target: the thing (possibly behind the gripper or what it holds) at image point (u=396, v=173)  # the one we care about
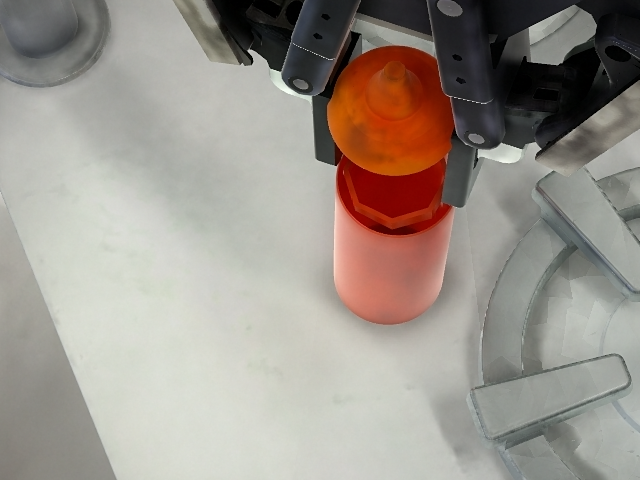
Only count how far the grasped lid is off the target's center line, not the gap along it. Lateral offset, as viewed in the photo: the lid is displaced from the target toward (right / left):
Right

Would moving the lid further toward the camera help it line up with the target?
Yes

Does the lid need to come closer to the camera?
Yes.

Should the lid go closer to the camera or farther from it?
Closer

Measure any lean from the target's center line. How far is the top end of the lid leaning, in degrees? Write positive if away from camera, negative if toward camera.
-4°

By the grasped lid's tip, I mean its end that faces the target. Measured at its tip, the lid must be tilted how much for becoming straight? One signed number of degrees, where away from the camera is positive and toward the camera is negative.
-4°
